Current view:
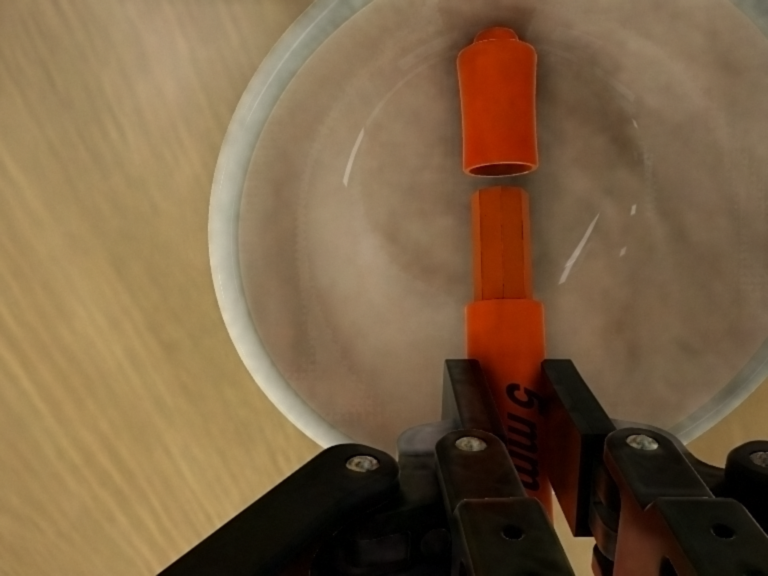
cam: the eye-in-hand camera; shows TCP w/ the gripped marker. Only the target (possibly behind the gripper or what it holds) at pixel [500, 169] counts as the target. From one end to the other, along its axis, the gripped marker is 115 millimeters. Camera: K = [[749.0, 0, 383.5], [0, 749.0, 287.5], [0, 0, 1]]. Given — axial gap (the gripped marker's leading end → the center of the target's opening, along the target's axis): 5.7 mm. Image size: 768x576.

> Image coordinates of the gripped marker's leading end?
(499, 195)
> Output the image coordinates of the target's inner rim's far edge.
(500, 175)
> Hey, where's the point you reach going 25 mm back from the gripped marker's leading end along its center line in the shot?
(503, 297)
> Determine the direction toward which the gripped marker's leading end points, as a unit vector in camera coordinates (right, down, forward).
[0.00, -0.98, 0.22]
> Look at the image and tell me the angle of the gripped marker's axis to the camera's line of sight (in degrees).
71
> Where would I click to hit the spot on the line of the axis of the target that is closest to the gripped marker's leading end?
(501, 193)
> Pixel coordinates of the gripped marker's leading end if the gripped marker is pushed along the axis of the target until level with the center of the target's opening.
(498, 171)
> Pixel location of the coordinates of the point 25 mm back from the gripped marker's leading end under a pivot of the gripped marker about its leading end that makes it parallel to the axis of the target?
(503, 299)
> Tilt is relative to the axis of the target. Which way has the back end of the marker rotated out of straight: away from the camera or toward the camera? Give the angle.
Toward the camera, 10°
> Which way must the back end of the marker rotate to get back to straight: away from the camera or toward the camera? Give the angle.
Away from the camera, 10°
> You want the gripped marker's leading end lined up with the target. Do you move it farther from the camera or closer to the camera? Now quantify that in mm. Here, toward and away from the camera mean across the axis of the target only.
2.3 mm closer
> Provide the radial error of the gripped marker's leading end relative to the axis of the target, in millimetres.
2.3
